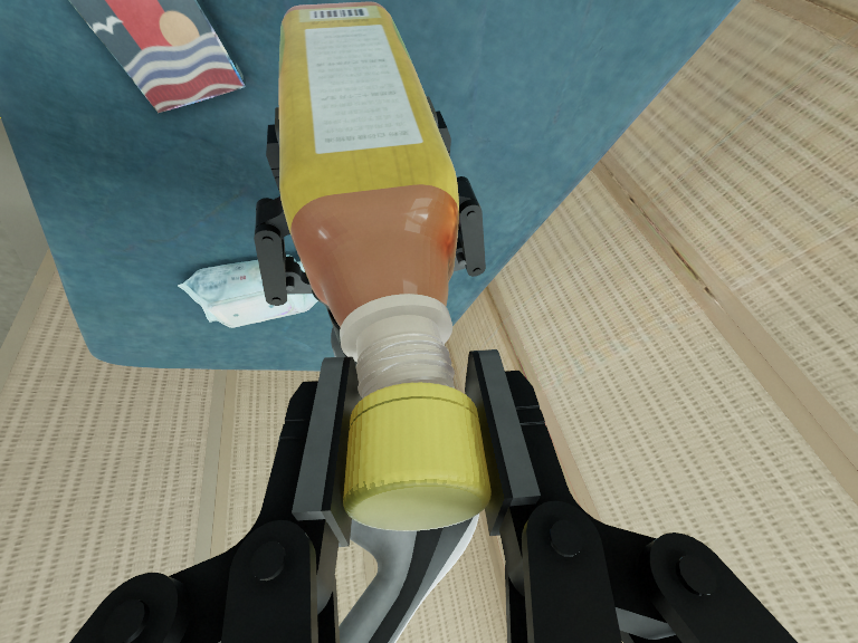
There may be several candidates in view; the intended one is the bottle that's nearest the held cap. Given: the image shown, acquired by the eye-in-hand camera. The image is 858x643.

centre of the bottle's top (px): (409, 397)
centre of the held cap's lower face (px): (414, 417)
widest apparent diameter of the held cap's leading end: 126 px
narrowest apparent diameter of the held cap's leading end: 66 px
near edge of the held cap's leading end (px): (409, 380)
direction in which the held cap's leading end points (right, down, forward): [-0.07, -0.71, 0.70]
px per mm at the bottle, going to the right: 3.7
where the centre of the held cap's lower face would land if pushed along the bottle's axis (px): (408, 389)
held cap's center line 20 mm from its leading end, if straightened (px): (432, 506)

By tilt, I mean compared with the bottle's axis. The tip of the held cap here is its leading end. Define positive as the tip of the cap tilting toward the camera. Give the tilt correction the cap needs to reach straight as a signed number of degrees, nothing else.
12

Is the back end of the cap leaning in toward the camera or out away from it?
toward

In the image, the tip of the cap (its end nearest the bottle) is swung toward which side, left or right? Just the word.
right

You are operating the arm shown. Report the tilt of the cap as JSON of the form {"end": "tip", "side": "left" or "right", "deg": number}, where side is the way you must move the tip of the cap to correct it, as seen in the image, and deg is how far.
{"end": "tip", "side": "left", "deg": 8}

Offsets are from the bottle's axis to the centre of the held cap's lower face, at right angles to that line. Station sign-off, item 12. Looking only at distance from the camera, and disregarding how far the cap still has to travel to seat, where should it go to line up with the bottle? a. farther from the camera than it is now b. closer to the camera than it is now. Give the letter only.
a

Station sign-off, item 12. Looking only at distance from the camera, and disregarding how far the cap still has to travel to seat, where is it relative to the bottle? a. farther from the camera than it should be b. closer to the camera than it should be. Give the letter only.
b
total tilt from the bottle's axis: 15°
